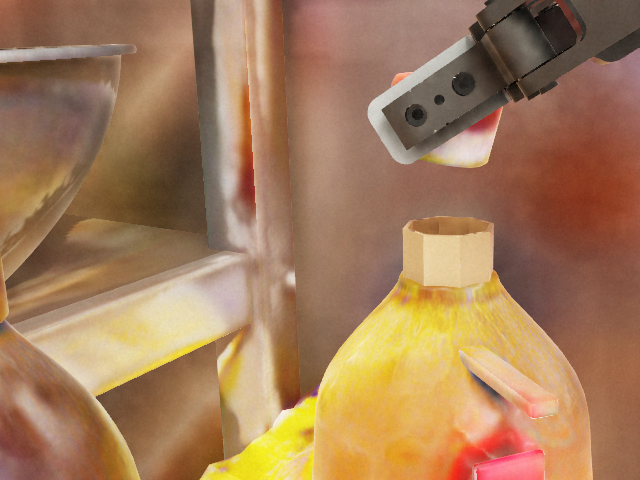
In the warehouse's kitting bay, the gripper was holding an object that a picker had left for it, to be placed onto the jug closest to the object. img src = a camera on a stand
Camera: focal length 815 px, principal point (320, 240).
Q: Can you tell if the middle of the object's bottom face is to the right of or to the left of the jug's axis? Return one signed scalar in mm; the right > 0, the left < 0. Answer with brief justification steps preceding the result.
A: Leading end at (432, 151), jug at (448, 225)
Gap along the axis ≈ 24.5 mm
Pushed straight on, it lands at (432, 224)
Its miss has a component of 15.6 px to the left
Scale that way ≈ 3.06 px/mm
Offset = 15.6 / 3.06 = 5.1 mm
Answer: -5.1
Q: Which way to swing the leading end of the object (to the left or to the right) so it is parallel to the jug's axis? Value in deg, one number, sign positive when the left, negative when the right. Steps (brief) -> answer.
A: Leading end at (432, 151)
10 mm back along its center line: (440, 121)
If it were straight, that would be at (432, 120)
The difference has a component of 7.9 px to the right
At about 3.15 px/mm, that's 7.9 / 3.15 = 2.5 mm
Its top leans asin(2.5 / 10) = 14° that way, so its leading end points to the left
Answer: -14
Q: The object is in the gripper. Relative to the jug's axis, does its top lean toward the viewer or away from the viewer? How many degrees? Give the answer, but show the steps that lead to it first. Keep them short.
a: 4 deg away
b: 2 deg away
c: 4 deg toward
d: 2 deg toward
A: If it were straight, the object would be seen about 82° from end-on
It's seen about 78° from end-on
Its top leans 82 - 78 = 4° toward the viewer, so its leading end points away from the viewer
Answer: c
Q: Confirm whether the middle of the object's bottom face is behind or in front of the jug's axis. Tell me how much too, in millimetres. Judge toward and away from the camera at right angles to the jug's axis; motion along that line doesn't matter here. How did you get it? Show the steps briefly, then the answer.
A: Leading end at (432, 151), jug at (448, 225)
Gap along the axis ≈ 24.5 mm
Pushed straight on, it lands at (432, 224)
Its miss has a component of 1.0 px away from the viewer
Scale that way ≈ 0.71 px/mm
Offset = 1.0 / 0.71 = 1.4 mm
Answer: behind, 1.4 mm
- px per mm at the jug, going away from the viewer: 0.7
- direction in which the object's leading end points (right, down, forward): [-0.20, 0.92, 0.34]
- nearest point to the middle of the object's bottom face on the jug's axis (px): (448, 151)
